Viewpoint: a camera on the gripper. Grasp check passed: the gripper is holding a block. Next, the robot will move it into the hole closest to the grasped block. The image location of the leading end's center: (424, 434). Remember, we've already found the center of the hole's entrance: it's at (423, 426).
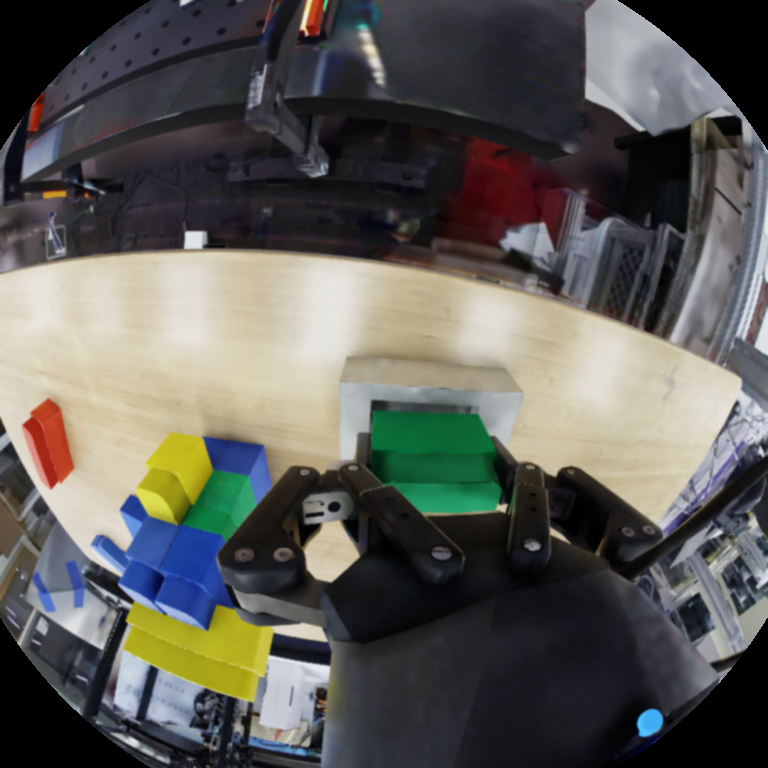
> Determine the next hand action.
Swing the block's tail end 3° farther from the camera, pivoting on its leading end. Move the block 1.8 mm closer to the camera. Then slide it straight in.

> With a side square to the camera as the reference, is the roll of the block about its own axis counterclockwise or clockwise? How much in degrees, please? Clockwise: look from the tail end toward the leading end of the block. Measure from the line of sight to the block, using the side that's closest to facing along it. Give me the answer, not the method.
Clockwise, 15°

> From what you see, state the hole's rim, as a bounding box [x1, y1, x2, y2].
[368, 399, 480, 449]

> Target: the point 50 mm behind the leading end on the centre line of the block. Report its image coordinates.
(435, 492)

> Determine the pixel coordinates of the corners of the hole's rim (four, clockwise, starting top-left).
(370, 399), (480, 406), (468, 449), (368, 445)

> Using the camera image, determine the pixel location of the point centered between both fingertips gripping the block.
(427, 448)

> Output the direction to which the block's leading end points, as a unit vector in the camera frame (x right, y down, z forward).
[0.01, -0.42, 0.91]

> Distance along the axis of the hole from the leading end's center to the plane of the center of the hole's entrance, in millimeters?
5.6 mm

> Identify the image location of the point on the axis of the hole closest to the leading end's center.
(423, 432)

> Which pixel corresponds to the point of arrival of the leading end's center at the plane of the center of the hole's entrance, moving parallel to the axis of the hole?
(423, 429)
